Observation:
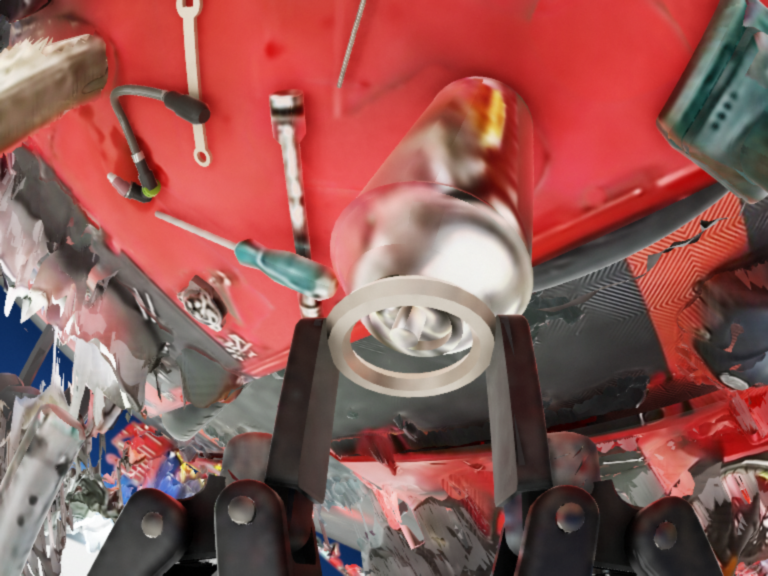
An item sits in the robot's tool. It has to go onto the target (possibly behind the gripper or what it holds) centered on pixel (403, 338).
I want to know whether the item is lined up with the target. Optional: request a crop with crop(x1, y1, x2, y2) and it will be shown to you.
crop(310, 200, 530, 420)
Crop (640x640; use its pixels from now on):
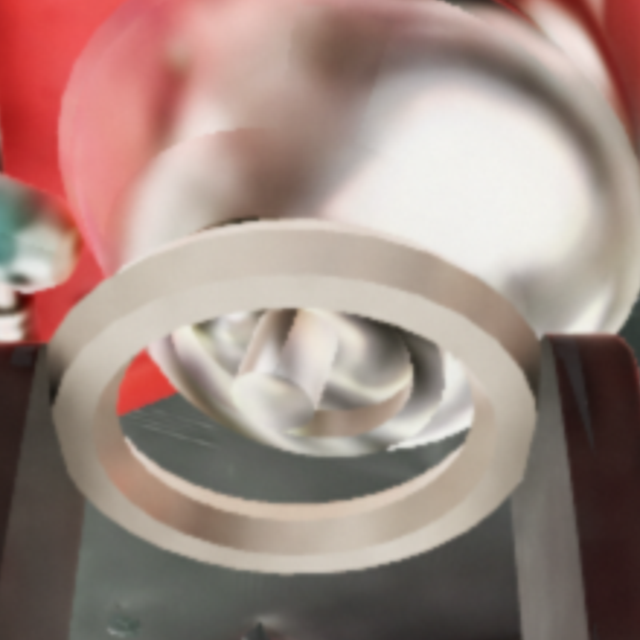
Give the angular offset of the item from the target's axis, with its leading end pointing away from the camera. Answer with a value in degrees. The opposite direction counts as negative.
+4
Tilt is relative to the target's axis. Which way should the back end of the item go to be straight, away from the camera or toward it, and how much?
Away from the camera, 4 degrees.
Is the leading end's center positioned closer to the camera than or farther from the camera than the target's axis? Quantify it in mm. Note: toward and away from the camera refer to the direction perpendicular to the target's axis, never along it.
10.3 mm closer
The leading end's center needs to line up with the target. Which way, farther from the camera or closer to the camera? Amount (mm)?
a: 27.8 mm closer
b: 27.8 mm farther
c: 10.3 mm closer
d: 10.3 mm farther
d
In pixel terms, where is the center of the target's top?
(272, 401)
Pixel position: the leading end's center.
(295, 395)
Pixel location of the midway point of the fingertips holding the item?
(295, 390)
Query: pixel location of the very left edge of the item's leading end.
(52, 353)
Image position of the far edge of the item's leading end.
(248, 525)
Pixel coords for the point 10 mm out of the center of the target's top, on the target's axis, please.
(239, 486)
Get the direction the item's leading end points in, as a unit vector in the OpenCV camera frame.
[0.06, -0.68, 0.73]
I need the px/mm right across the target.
10.8
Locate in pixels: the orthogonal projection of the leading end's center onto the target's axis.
(252, 454)
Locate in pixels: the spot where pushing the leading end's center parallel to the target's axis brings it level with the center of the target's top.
(315, 339)
